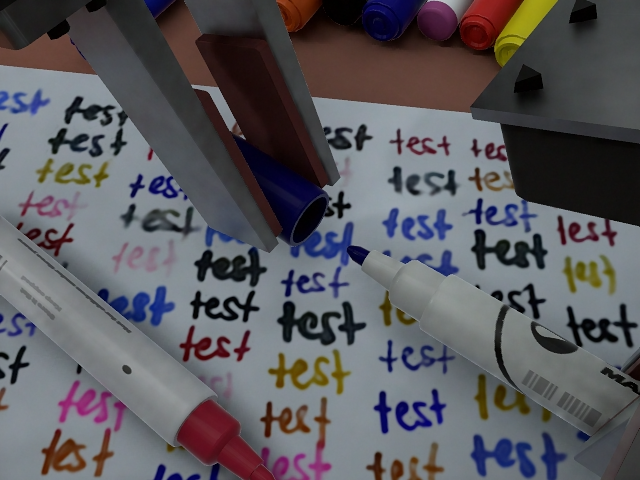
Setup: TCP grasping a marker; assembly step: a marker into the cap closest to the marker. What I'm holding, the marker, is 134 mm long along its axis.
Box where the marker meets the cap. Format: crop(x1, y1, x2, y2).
crop(260, 170, 450, 360)
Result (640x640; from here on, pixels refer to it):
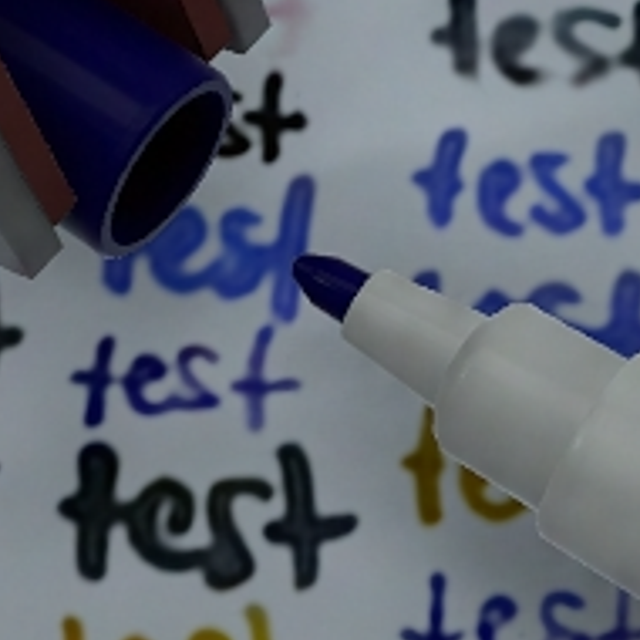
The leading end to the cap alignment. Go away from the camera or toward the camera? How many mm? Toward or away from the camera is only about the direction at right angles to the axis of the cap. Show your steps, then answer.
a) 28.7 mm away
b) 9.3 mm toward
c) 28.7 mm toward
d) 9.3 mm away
Leading end at (291, 260), cap at (168, 169)
Gap along the axis ≈ 9.2 mm
Pushed straight in, it lands at (198, 196)
Its miss has a component of 40.2 px away from the camera
Scale that way ≈ 4.31 px/mm
Offset = 40.2 / 4.31 = 9.3 mm
Answer: b
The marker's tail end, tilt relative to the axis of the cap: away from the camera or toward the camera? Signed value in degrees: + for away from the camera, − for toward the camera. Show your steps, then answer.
If it were straight, the marker would be seen about 74° from end-on
It's seen about 72° from end-on
Its tail end leans 74 - 72 = 2° toward the camera, so its leading end points away from the camera
Answer: -2
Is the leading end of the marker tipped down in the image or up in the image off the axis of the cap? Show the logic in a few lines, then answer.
Leading end at (291, 260)
20 mm back along its center line: (512, 393)
If it were straight, that would be at (505, 406)
The difference has a component of 14.1 px up in the image
At about 13.49 px/mm, that's 14.1 / 13.49 = 1.0 mm
Its tail end leans asin(1.0 / 20) = 3° that way, so its leading end points down in the image
Answer: down
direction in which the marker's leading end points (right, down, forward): [-0.80, -0.49, 0.35]
